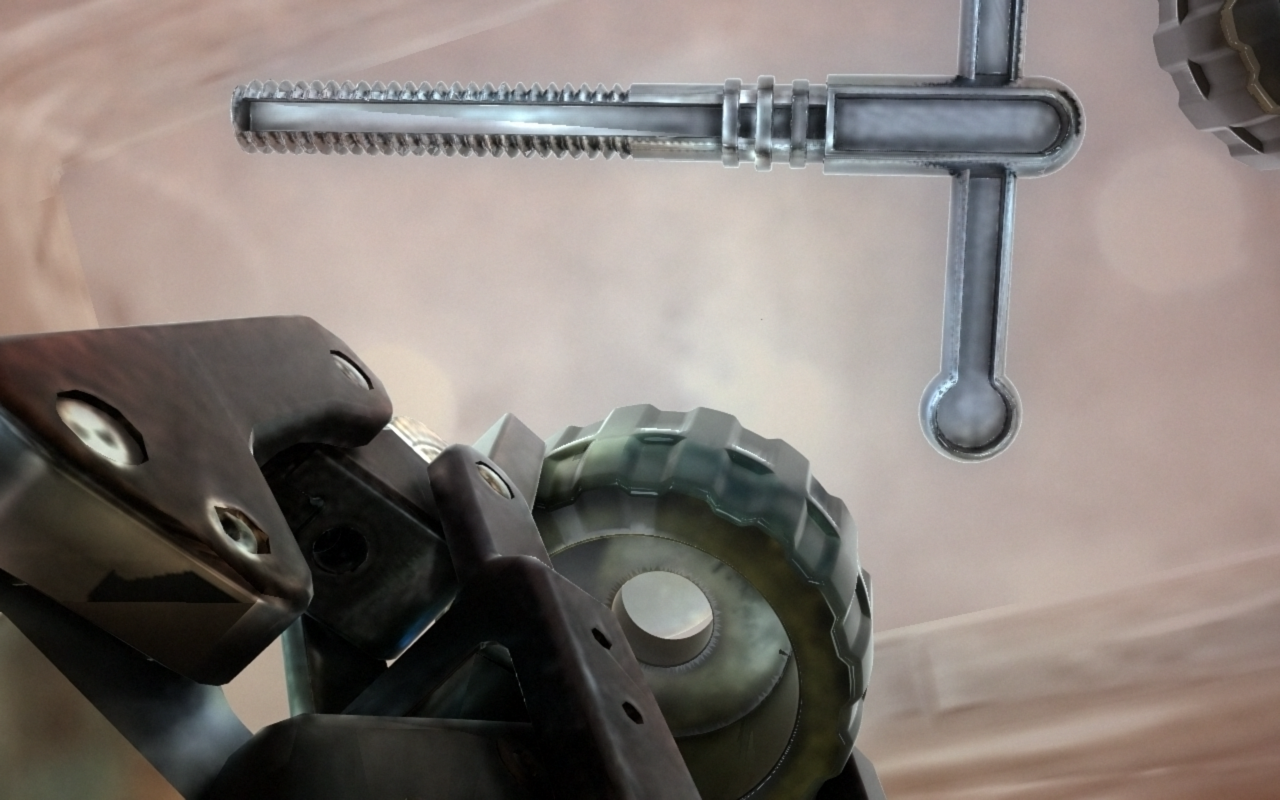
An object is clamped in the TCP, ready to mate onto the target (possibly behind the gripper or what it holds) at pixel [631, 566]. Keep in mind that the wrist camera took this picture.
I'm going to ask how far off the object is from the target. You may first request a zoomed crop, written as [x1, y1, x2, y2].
[310, 110, 1000, 800]
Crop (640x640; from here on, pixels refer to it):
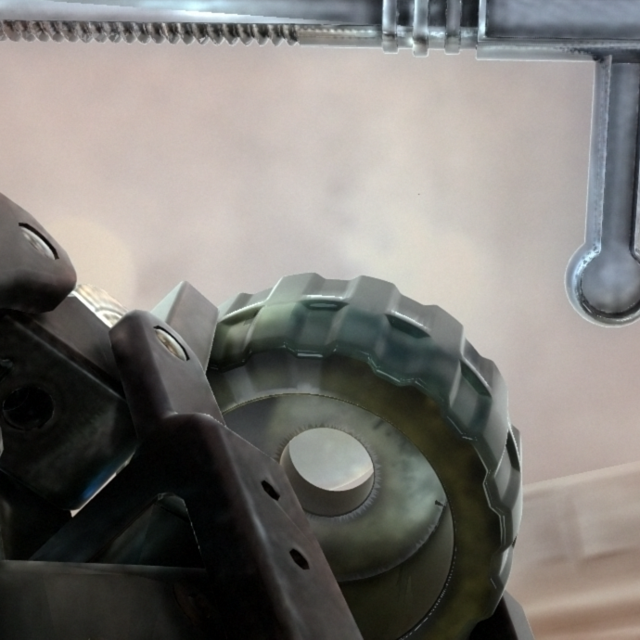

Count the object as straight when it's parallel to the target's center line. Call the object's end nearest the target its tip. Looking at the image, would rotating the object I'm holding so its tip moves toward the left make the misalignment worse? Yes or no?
No

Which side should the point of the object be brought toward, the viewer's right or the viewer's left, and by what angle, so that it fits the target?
The viewer's left, 4°

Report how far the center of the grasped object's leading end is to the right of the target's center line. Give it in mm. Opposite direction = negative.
6.7

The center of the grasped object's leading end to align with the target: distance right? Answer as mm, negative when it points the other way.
-6.7

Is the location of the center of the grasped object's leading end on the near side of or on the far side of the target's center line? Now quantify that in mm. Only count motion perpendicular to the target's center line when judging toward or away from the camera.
Far side, 0.8 mm

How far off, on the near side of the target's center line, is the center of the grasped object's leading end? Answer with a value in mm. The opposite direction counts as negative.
-0.8

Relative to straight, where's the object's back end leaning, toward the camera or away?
It's leaning away from the camera.
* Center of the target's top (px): [298, 423]
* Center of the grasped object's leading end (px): [334, 446]
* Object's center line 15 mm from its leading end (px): [321, 486]
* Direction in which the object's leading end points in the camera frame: [0.16, -0.26, 0.95]
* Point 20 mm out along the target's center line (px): [288, 464]
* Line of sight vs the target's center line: 19 degrees
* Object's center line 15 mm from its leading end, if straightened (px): [329, 479]
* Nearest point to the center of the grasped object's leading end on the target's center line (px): [295, 434]
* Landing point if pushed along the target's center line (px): [336, 435]
